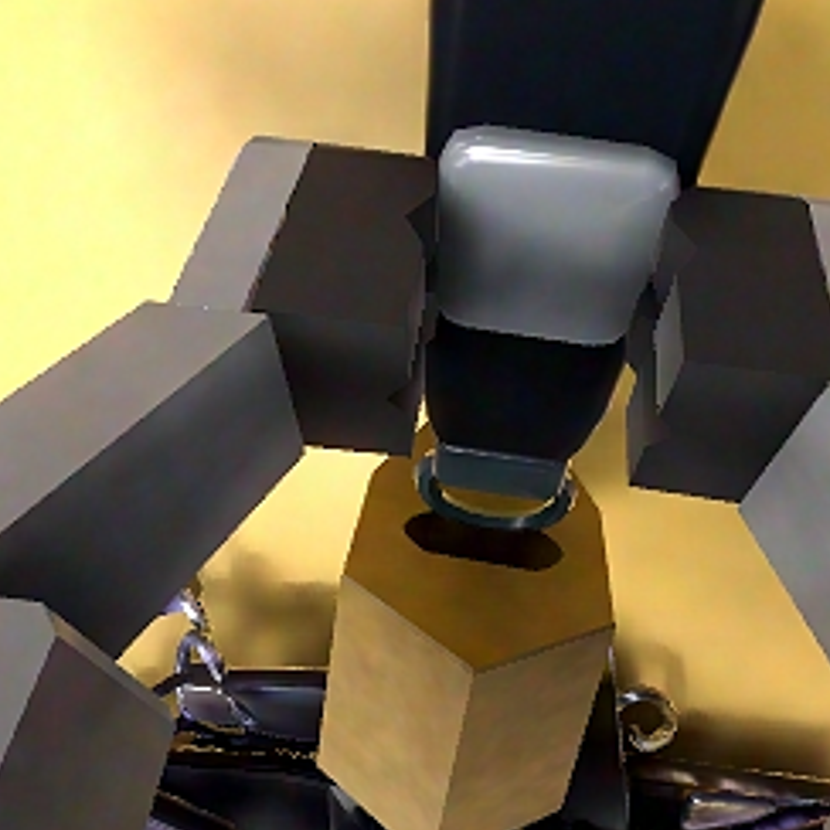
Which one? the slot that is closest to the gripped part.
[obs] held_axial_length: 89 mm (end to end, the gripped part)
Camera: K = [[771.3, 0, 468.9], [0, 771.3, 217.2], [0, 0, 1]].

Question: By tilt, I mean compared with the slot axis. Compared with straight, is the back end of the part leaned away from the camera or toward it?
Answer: Toward the camera
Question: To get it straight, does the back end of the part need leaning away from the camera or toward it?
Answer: Away from the camera
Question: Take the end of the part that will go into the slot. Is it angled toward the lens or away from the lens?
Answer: Away from the lens
